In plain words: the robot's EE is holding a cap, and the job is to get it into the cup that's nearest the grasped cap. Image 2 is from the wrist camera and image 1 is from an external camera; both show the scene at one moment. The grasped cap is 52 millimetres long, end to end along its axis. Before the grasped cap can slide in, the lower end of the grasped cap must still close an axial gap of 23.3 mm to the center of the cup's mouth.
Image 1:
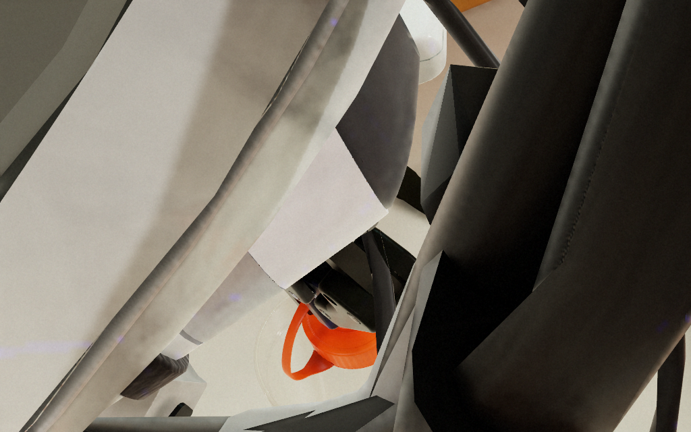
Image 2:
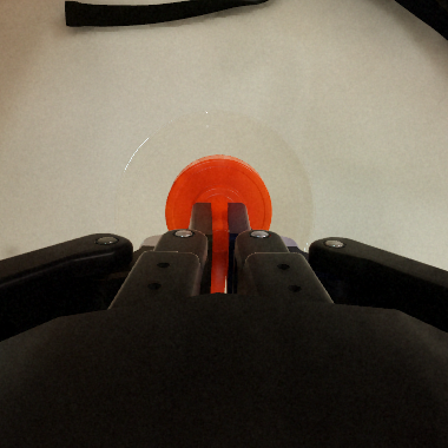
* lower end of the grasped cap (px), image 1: (355,324)
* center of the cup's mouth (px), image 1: (363,351)
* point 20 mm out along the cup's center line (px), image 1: (362,320)
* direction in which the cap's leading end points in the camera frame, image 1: [0.24, 0.47, 0.85]
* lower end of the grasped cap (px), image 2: (218,208)
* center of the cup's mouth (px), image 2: (216,203)
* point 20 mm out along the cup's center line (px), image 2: (216,196)
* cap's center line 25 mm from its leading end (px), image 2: (219,222)
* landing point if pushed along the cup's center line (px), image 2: (218,215)
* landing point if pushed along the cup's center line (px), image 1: (356,360)
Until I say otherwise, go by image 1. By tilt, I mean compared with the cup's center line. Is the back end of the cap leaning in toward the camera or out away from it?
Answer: toward
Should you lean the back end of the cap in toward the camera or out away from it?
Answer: away
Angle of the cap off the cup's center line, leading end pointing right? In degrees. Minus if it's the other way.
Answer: 13
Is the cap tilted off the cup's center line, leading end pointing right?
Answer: yes
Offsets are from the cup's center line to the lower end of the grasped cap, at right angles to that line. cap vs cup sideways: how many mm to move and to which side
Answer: 3.0 mm, right
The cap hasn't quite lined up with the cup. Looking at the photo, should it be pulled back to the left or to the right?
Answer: It should be pulled back to the right.
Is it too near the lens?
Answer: Yes
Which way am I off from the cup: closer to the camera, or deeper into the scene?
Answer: Closer to the camera.
